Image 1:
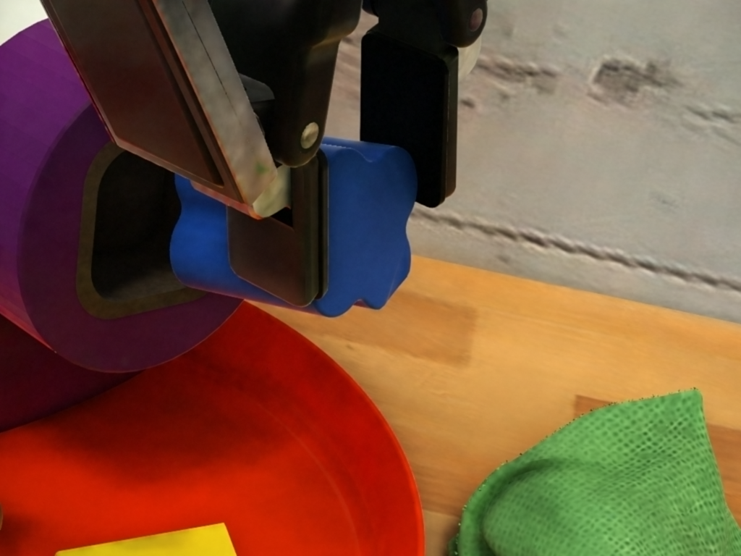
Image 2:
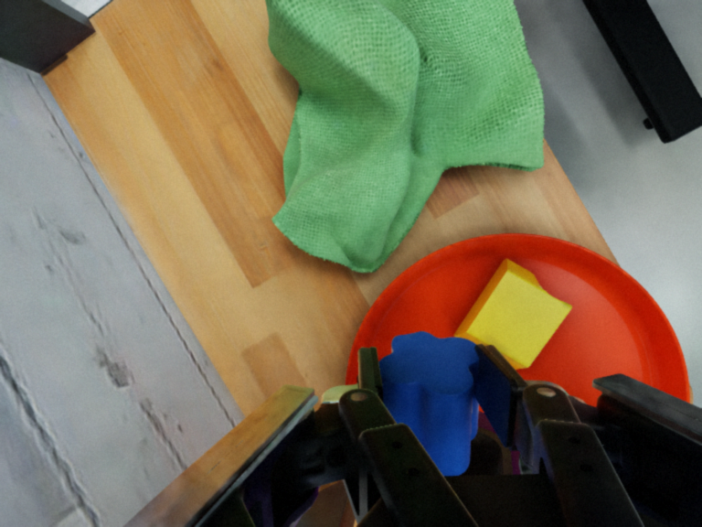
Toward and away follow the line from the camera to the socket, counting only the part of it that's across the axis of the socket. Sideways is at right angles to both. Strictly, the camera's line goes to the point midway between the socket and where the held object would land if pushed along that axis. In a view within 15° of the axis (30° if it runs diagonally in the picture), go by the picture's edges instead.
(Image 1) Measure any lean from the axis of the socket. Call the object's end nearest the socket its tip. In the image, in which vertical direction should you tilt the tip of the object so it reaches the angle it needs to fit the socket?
Up
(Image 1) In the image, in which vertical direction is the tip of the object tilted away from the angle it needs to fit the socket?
Down
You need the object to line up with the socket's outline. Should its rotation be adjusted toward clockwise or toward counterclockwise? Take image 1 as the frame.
It should be adjusted toward counterclockwise.
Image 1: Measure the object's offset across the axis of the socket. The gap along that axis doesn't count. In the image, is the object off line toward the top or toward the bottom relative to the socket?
Toward the top
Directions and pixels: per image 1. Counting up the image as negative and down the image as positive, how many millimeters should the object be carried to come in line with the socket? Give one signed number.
+9.3 mm
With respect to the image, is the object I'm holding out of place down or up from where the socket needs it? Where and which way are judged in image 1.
up
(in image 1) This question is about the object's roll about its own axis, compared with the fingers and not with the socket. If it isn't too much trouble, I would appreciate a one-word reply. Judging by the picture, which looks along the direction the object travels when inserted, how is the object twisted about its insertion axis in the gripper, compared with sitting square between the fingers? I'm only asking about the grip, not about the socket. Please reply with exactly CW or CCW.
CW
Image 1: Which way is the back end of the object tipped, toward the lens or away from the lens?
Away from the lens
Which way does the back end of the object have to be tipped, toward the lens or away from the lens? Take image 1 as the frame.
Toward the lens
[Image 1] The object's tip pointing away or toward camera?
toward
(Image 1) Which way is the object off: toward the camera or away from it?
Away from the camera, 9.1 mm.
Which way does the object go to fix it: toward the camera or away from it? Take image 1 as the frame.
Toward the camera, 9.1 mm.
